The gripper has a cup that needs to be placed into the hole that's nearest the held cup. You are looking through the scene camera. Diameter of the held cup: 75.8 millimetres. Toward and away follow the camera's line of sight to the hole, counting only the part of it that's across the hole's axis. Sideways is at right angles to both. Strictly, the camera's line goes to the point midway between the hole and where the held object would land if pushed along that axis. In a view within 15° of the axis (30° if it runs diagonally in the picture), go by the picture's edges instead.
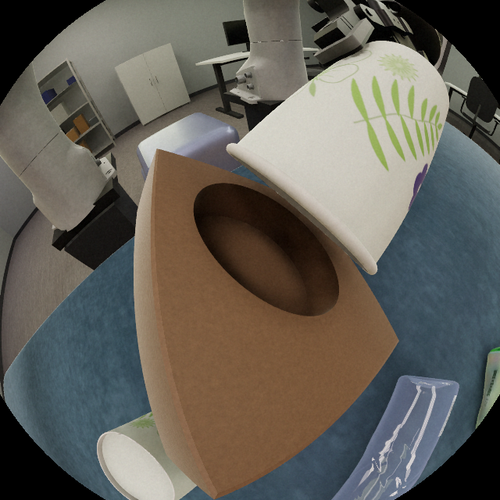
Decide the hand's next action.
Swing the cup's rear end 17° closer to the camera, pivoting on its leading end. Then push it straight in.

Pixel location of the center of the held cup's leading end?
[300, 212]

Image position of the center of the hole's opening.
[278, 236]

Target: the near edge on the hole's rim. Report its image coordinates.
[236, 283]

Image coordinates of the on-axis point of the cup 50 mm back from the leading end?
[369, 126]

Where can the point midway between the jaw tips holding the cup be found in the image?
[378, 109]

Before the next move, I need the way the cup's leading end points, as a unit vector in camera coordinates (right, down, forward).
[-0.60, 0.74, 0.29]

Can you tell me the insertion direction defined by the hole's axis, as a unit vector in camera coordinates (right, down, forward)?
[-0.53, 0.64, 0.56]

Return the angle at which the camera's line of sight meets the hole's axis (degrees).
64°

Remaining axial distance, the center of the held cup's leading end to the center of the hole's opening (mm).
15.1 mm

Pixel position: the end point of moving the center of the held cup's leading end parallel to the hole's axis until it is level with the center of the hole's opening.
[278, 237]

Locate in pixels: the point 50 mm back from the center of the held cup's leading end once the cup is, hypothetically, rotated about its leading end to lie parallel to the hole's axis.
[380, 117]
